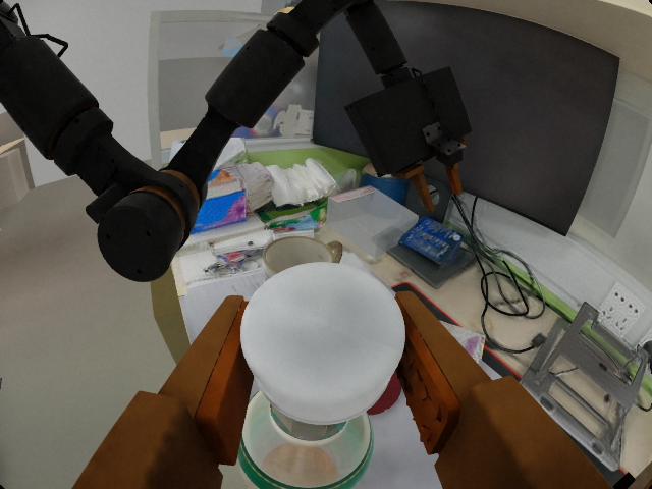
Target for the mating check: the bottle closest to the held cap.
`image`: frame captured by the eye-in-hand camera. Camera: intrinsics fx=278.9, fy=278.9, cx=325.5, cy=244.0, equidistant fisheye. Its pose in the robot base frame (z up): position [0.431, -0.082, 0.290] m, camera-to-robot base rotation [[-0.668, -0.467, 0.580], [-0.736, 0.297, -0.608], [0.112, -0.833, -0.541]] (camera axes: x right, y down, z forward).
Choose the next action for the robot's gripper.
Tilt the held cap's top 4° right and 12° to the far side, pivoting on its lower end. Move the held cap 1.0 mm left and 4.3 mm to the far side. Then guide it straight on.
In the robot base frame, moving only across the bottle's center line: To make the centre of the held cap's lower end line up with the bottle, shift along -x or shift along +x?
+x
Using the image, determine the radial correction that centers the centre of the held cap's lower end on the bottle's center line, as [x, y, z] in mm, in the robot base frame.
[3.5, -2.6, 0.0]
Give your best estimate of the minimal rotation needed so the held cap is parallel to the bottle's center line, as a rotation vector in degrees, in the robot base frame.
[11, 5, 0]
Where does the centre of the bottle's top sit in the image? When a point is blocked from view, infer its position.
(312, 392)
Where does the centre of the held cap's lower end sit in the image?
(322, 357)
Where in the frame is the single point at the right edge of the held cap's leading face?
(391, 365)
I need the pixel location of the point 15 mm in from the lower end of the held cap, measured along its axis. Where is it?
(323, 324)
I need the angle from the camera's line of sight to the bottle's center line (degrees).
27°
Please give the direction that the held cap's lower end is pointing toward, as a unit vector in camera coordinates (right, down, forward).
[-0.02, 0.72, 0.69]
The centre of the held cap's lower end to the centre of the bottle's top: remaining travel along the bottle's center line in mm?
26.4 mm
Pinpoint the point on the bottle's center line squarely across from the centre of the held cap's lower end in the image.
(320, 341)
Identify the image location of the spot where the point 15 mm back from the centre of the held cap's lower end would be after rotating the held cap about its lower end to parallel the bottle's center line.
(331, 311)
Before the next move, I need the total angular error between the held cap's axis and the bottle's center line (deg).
12°
